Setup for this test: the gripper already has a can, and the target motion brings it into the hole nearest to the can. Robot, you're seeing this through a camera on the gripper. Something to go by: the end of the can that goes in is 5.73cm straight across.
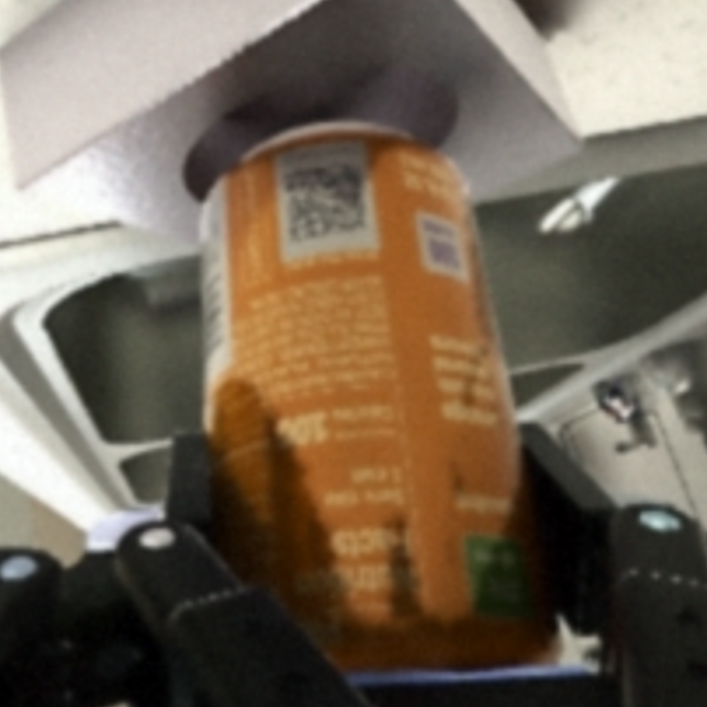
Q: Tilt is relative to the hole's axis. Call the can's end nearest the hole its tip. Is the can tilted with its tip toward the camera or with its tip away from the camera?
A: It's tilted 10.2° with its tip away from the camera.
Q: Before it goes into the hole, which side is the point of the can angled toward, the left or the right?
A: It's angled toward the right.
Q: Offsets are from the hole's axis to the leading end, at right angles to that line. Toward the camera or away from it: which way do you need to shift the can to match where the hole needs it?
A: Toward
